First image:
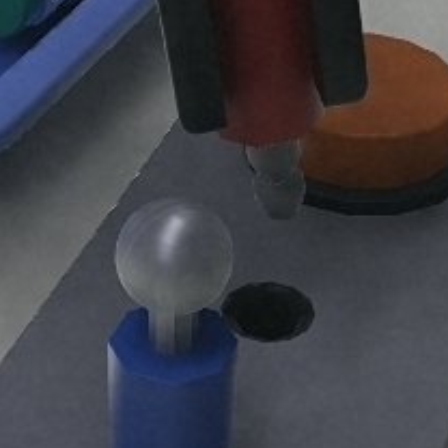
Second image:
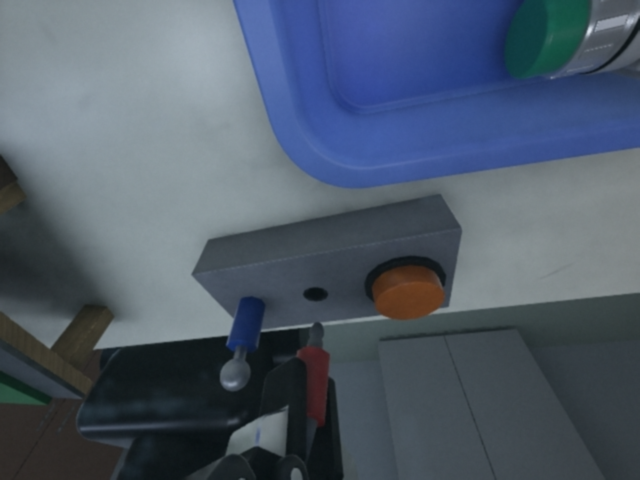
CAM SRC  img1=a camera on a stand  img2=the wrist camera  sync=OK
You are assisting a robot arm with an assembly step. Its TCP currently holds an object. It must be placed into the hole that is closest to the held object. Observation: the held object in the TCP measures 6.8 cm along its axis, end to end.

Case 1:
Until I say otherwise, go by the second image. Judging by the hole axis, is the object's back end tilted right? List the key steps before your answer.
Leading end at (317, 324)
30 mm back along its center line: (310, 380)
If it were straight, that would be at (316, 384)
The difference has a component of 6.6 px left
At about 2.16 px/mm, that's 6.6 / 2.16 = 3.1 mm
Its back end leans asin(3.1 / 30) = 6° that way, so its leading end points right
Answer: No

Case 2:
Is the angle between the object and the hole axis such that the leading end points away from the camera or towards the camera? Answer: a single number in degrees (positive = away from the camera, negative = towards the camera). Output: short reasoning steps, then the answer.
If it were straight, the object would be seen about 62° from end-on
It's seen about 55° from end-on
Its back end leans 62 - 55 = 7° towards the camera, so its leading end points away from the camera
Answer: +7

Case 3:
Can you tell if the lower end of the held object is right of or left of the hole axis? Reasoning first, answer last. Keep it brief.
Leading end at (317, 324), hole at (315, 294)
Gap along the axis ≈ 19.3 mm
Pushed straight in, it lands at (318, 295)
Its miss has a component of 2.8 px right
Scale that way ≈ 1.64 px/mm
Offset = 2.8 / 1.64 = 1.7 mm
Answer: Right
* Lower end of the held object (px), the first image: (282, 212)
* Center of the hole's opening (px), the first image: (267, 311)
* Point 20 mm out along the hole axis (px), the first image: (273, 212)
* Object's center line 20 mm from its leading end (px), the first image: (266, 105)
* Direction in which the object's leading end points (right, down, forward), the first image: [0.14, 0.78, 0.61]
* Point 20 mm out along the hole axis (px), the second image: (314, 325)
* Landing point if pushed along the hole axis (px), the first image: (276, 307)

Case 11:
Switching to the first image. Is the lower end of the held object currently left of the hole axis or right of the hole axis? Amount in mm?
1.4 mm right

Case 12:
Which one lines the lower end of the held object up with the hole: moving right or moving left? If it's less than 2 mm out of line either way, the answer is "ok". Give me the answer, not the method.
ok

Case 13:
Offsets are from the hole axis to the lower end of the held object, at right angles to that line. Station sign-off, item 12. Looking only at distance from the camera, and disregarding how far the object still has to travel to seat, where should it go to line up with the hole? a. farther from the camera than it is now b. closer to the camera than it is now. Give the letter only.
b

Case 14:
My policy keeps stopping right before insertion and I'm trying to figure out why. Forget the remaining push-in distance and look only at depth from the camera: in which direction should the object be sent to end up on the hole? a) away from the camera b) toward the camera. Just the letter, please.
b

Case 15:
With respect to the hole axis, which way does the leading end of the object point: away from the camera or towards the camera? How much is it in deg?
1° away
